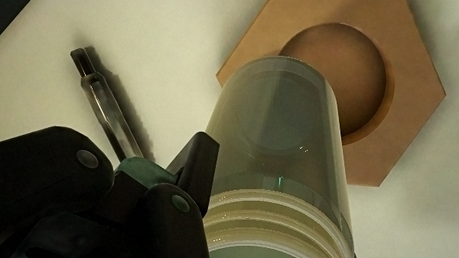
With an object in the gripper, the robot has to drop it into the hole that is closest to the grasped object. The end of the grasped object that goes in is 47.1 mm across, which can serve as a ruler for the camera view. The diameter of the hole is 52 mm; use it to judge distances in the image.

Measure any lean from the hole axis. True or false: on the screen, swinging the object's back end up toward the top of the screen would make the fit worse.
False
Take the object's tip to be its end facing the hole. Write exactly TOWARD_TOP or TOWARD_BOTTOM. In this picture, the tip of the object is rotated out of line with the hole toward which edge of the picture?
TOWARD_TOP
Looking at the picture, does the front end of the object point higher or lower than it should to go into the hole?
higher
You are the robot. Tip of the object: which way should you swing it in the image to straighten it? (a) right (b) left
b
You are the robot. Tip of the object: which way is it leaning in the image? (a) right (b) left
a
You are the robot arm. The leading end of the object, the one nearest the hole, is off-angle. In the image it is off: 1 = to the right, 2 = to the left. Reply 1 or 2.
1
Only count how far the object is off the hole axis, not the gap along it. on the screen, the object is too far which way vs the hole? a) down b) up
a
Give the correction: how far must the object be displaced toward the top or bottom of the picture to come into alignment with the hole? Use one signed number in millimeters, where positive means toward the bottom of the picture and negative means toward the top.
-8.5 mm
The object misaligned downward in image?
Yes
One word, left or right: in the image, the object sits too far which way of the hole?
left
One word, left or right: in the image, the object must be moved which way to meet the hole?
right
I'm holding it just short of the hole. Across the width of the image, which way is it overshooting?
To the left.
